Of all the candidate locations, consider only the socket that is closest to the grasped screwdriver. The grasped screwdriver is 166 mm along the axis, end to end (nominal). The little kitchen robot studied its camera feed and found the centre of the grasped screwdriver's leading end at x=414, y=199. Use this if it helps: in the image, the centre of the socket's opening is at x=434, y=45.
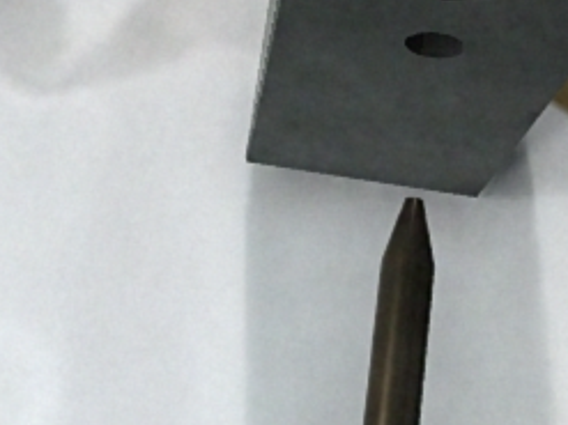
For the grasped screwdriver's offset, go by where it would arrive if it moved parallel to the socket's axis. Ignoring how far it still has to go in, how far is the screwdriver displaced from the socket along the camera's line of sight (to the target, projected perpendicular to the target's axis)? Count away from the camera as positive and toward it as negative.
+2.2 mm
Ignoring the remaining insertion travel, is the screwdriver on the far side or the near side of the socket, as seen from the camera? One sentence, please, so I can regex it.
It is on the far side.
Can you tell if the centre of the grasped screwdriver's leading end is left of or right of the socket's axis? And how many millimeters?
Left, 0.5 mm
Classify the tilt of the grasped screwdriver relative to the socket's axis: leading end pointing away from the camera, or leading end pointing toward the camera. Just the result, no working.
Toward
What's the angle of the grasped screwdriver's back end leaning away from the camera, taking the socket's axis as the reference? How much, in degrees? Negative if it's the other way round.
3
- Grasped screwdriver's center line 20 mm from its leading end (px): x=394, y=390
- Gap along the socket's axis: 16.9 mm
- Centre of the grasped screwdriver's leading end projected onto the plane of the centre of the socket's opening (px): x=429, y=53
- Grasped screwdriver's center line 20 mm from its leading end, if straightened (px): x=394, y=389
